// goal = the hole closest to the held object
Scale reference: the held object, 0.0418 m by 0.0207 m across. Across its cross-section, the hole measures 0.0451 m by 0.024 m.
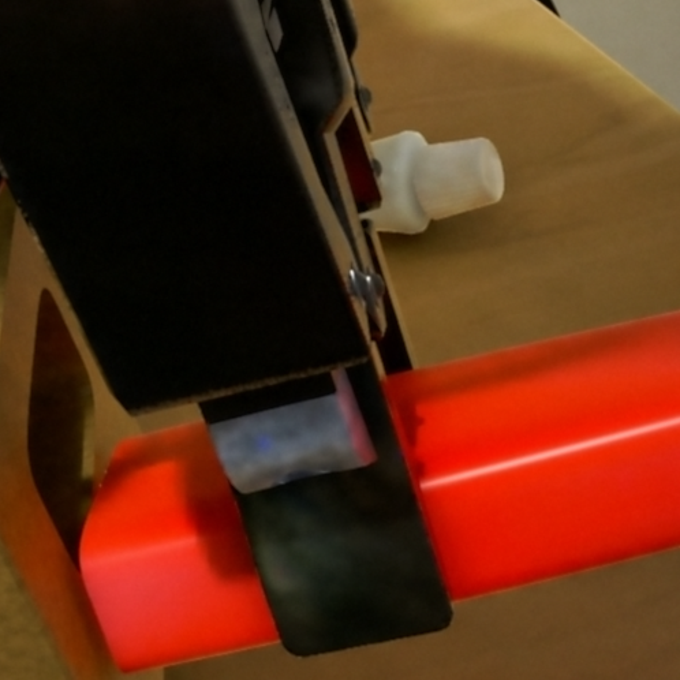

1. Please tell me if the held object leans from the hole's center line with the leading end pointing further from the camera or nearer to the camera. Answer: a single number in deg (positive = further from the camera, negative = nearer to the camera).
3.0
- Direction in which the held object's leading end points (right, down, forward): [-0.91, 0.29, 0.31]
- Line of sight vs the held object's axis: 73.2°
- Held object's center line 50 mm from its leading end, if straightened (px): (472, 462)
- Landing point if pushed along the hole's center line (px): (105, 553)
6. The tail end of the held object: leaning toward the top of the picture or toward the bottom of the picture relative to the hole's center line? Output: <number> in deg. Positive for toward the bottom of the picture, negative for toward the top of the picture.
0.7
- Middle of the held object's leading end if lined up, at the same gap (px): (81, 417)
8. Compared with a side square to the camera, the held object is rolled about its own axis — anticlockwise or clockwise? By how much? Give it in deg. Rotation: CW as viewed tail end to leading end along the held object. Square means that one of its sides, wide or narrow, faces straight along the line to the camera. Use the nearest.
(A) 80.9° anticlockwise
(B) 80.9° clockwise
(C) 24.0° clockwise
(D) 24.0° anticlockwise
D
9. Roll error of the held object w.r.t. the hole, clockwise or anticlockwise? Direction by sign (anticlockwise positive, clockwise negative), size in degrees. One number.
-17.3
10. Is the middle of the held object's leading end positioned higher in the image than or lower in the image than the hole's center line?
Lower
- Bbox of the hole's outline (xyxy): [23, 270, 96, 595]
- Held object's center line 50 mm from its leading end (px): (472, 468)
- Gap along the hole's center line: 3 mm
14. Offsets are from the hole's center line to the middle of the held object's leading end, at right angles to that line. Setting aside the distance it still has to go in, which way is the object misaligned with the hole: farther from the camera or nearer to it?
Farther
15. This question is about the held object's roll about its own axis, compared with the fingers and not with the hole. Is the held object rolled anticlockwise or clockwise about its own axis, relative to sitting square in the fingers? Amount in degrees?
Clockwise, 1.1°
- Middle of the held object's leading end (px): (123, 548)
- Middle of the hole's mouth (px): (63, 422)
